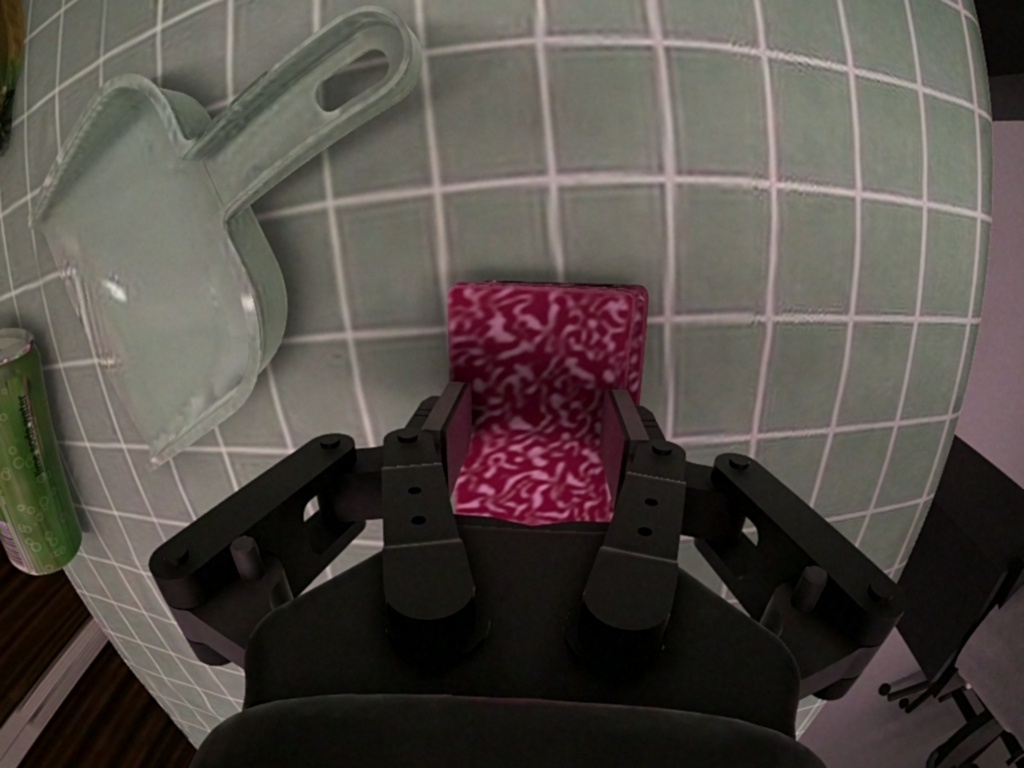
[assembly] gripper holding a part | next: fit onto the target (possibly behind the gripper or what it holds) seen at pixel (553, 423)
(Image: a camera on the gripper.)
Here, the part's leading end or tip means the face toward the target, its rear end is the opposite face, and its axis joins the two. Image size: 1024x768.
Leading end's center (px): (537, 415)
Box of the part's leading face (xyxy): [449, 281, 636, 522]
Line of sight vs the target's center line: 26°
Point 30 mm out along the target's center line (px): (556, 469)
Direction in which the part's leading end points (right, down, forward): [0.06, -0.39, 0.92]
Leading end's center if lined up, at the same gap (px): (553, 424)
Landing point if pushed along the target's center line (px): (537, 414)
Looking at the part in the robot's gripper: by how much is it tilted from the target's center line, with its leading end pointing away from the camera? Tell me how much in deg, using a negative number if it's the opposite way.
-1
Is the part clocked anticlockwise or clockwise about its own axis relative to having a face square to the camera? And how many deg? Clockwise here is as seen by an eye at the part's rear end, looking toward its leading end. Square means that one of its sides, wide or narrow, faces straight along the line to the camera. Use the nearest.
1° clockwise
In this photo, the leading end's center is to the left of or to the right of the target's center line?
Left
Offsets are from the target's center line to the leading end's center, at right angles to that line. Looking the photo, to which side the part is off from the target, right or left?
Left
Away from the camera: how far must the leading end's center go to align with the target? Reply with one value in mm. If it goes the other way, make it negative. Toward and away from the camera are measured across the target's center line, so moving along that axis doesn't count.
3
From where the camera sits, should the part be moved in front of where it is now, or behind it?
behind
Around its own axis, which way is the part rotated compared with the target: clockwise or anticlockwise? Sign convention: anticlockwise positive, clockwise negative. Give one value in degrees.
-1
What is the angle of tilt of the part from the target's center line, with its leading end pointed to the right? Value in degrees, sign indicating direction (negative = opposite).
1
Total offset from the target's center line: 6 mm
